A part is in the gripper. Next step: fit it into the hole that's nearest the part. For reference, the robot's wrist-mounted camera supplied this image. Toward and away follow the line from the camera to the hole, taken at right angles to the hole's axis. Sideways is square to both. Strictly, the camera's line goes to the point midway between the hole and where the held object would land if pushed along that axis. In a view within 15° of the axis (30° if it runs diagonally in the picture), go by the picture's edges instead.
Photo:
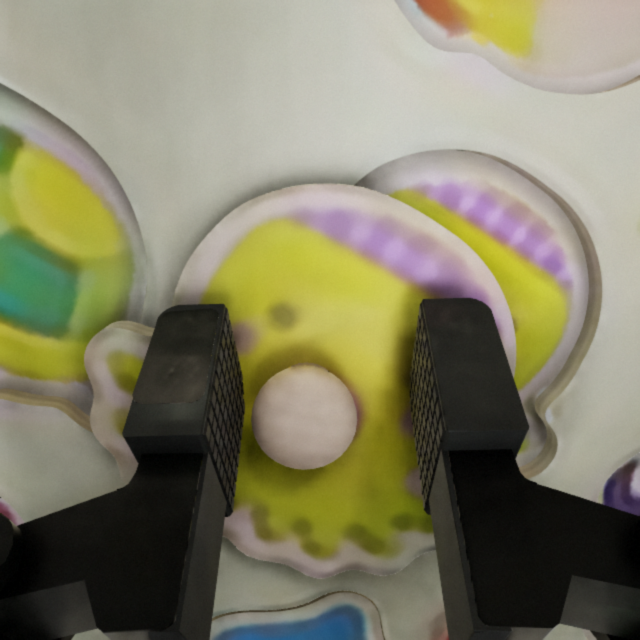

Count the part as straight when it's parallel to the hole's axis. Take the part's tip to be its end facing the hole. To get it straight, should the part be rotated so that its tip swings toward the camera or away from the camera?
Toward the camera
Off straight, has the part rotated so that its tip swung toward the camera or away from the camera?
Away from the camera
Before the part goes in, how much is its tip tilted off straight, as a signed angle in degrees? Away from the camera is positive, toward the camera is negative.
+4°
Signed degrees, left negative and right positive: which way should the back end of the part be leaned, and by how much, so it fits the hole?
+6°
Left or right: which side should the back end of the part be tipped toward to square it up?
Right
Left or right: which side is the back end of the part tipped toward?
Left
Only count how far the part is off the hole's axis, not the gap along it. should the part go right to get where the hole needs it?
yes
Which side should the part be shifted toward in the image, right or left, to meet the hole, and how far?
Right, 18.3 mm
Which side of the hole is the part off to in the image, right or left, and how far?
Left, 18.3 mm
